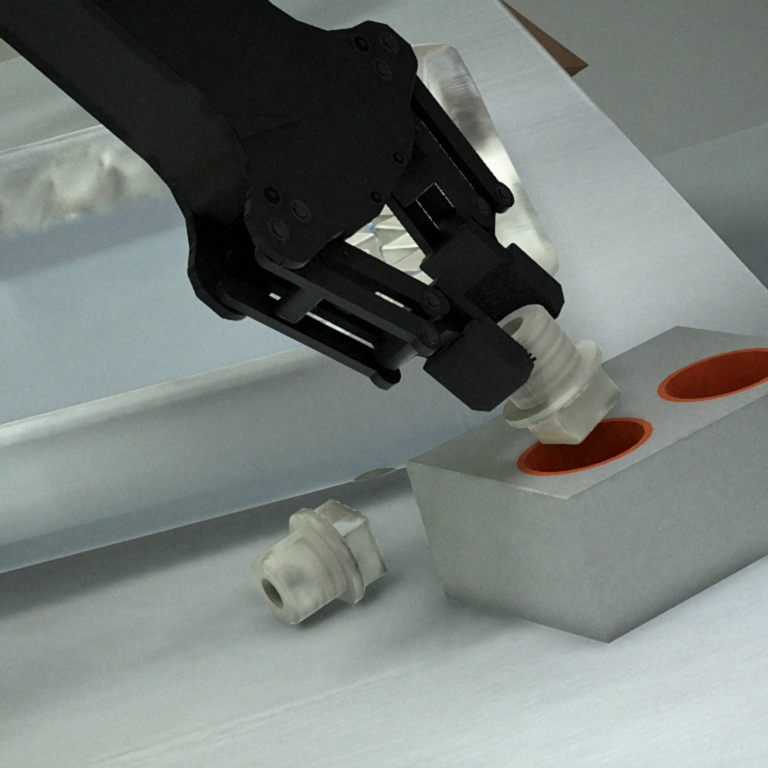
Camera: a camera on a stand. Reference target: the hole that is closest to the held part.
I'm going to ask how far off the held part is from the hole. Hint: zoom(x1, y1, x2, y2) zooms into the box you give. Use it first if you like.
zoom(450, 220, 700, 470)
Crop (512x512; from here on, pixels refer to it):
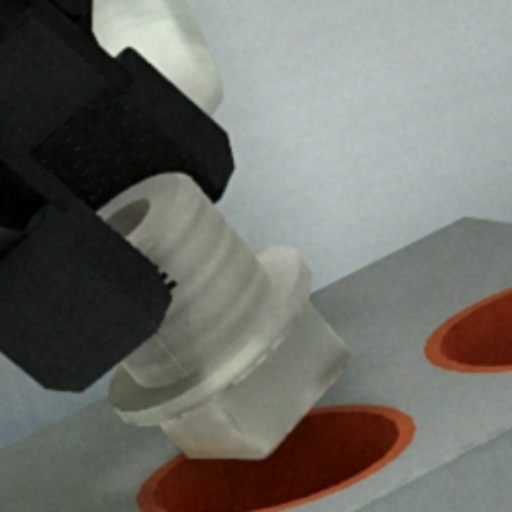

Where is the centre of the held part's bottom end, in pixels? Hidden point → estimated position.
(272, 409)

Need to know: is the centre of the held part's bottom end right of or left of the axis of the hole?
Right

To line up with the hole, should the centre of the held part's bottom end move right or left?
Left

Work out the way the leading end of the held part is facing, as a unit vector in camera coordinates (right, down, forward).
[0.62, 0.72, 0.31]

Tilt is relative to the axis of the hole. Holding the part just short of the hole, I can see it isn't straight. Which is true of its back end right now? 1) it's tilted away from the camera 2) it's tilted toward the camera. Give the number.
2

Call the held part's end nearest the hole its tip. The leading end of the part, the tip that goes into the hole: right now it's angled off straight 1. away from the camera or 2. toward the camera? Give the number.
1

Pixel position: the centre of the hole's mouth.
(275, 463)

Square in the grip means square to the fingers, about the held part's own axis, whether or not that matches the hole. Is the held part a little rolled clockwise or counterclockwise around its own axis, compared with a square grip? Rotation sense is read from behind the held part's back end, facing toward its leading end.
Clockwise

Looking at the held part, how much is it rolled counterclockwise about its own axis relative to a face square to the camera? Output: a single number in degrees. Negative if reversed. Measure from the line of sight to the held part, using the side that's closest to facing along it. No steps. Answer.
23

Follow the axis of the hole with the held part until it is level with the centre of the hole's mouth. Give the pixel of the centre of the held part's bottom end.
(286, 457)

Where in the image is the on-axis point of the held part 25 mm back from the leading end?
(139, 251)

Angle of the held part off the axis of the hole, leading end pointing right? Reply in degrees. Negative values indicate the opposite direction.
22

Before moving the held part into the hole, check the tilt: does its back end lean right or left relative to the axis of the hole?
Left

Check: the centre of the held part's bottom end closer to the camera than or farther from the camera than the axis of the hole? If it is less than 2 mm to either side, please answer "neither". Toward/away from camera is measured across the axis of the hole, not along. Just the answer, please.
neither

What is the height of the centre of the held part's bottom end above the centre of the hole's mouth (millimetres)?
6.0 mm
